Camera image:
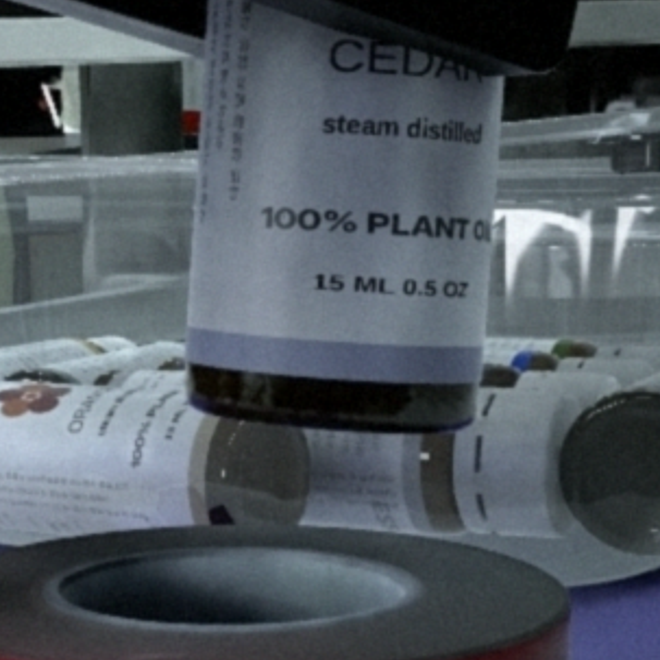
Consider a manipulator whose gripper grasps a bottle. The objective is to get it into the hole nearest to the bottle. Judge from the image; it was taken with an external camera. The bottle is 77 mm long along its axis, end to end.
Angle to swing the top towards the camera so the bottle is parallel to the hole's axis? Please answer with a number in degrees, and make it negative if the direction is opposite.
2

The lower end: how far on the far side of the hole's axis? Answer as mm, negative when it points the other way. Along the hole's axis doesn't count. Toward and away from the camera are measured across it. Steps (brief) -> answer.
Lower end at (327, 418), hole at (230, 586)
Gap along the axis ≈ 12.6 mm
Pushed straight in, it lands at (330, 572)
Its miss has a component of 13.9 px further from the camera
Scale that way ≈ 2.72 px/mm
Offset = 13.9 / 2.72 = 5.1 mm
=> 5.1

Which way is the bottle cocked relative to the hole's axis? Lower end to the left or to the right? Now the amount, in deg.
5° left

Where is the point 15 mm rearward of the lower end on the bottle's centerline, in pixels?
(340, 233)

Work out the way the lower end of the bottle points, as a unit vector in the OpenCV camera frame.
[-0.06, 1.00, 0.05]

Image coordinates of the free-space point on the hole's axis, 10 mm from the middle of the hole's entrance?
(226, 461)

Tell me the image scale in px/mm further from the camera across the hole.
2.8
